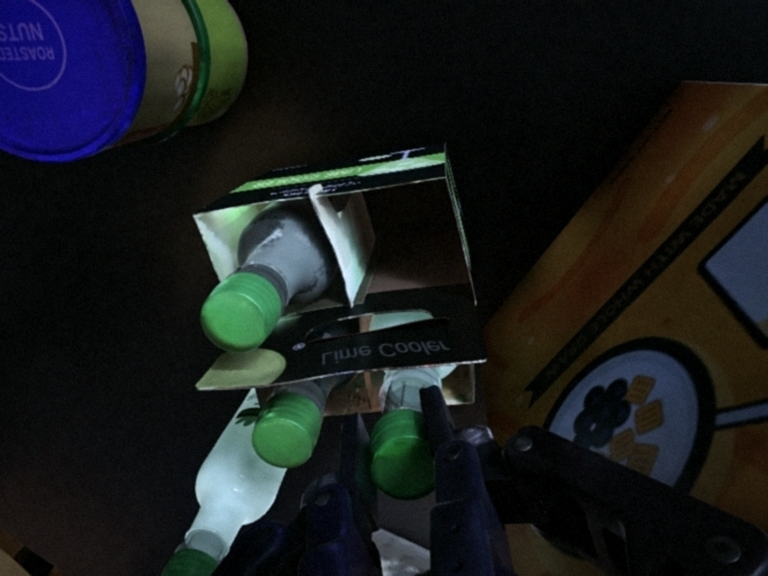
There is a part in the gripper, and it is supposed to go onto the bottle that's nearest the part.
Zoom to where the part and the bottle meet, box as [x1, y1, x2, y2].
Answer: [340, 380, 450, 490]
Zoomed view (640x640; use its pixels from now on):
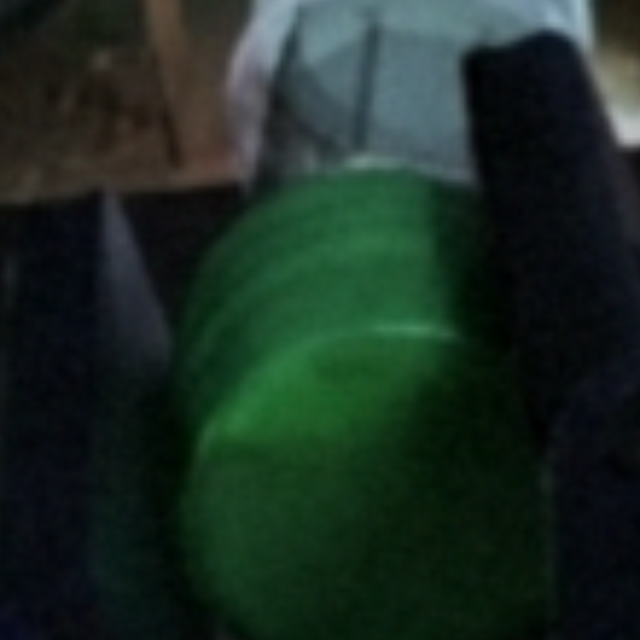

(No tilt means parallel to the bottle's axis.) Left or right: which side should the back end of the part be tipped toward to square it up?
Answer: Left

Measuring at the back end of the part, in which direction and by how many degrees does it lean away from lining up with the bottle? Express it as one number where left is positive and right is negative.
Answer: -7°

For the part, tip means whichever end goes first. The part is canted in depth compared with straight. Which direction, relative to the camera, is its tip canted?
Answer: Away from the camera

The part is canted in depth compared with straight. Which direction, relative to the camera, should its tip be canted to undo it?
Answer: Toward the camera

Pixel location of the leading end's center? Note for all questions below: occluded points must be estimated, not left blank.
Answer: [377, 347]

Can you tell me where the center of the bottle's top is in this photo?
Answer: [396, 271]

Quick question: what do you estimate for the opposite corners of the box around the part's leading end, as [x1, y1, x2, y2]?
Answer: [171, 158, 582, 529]

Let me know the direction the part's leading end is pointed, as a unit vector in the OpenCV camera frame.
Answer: [-0.01, -0.27, 0.96]

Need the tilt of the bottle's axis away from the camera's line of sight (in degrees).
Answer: 38

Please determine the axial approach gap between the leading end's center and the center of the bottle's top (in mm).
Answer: 7.4

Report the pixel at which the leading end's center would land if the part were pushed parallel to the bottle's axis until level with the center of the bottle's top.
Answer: [386, 270]

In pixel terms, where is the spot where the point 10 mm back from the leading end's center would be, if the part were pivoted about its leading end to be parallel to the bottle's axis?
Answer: [364, 461]

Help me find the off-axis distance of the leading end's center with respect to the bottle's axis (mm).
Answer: 0.6
